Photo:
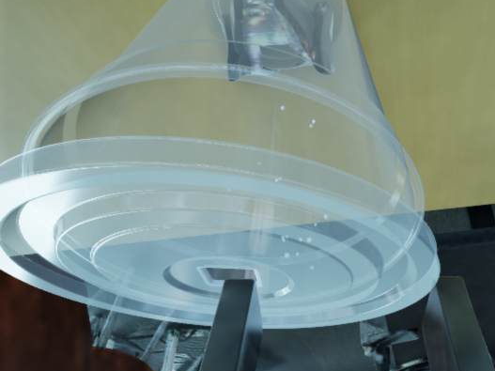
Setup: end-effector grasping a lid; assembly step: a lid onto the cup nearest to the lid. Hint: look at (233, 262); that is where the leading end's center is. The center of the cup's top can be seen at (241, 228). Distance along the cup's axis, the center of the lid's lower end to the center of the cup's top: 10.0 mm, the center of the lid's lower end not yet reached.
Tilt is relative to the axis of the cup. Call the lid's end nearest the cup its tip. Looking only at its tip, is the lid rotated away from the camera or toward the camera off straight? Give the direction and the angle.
Toward the camera, 9°
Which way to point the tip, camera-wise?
Away from the camera.
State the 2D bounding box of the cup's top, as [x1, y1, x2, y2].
[19, 67, 423, 306]
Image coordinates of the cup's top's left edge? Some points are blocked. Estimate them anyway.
(24, 201)
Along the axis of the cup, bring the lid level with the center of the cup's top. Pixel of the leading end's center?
(239, 228)
